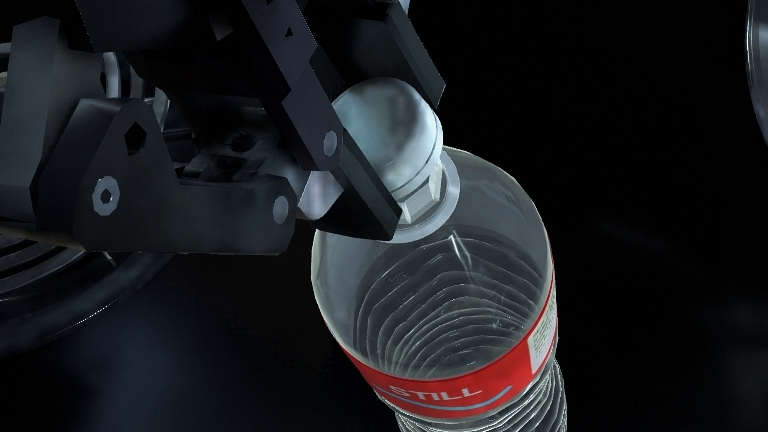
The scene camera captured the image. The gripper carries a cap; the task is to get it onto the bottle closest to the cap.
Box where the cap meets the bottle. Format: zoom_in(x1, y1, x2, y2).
zoom_in(280, 0, 500, 220)
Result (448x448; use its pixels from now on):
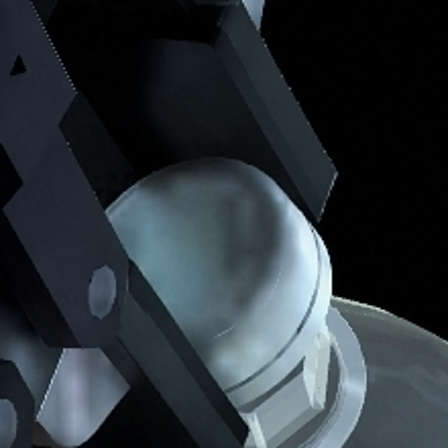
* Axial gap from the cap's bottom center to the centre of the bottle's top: 5.2 mm
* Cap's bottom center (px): (221, 309)
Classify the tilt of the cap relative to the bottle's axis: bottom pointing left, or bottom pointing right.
Right
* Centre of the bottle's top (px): (225, 341)
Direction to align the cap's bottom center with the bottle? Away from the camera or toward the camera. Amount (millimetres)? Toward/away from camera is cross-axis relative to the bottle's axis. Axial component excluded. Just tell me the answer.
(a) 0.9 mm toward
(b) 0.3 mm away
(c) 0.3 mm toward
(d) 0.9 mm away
a
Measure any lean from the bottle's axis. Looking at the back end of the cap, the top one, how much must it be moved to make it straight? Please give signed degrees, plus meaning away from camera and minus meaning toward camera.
-6.6°
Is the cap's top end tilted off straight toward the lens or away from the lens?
Away from the lens, 6.6 degrees.
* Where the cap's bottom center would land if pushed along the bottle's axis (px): (229, 333)
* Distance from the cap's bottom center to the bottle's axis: 1.1 mm
